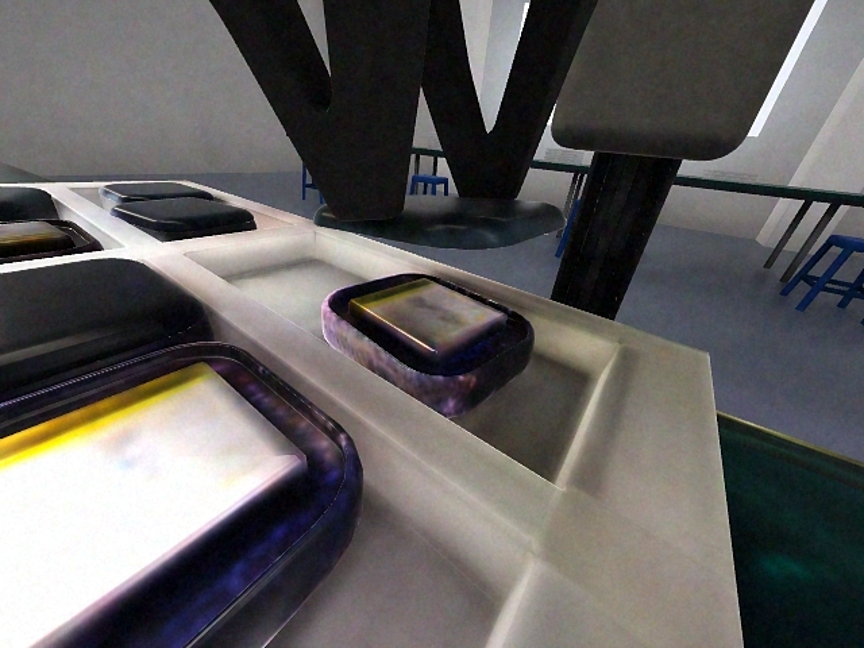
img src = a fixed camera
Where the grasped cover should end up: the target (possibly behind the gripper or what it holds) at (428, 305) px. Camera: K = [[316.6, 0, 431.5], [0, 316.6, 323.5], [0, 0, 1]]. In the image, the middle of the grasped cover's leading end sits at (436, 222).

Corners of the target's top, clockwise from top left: (345, 298), (424, 274), (510, 312), (435, 353)
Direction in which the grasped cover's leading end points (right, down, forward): [0.00, 0.90, 0.44]
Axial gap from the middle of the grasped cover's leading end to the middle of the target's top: 19.4 mm
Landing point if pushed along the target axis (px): (429, 305)
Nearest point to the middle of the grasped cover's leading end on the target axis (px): (436, 222)
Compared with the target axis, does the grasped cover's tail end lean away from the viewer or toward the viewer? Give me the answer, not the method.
Away
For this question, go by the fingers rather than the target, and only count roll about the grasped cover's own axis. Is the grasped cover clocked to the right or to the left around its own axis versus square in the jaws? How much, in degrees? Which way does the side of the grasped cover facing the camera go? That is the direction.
Left, 1°
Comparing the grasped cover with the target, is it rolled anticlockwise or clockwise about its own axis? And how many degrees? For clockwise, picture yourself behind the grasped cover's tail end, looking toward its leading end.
Anticlockwise, 3°
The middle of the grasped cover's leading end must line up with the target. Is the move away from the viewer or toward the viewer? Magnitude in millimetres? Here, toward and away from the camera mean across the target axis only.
Toward, 0.1 mm
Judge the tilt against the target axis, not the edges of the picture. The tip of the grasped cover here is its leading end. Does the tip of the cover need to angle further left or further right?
Further left
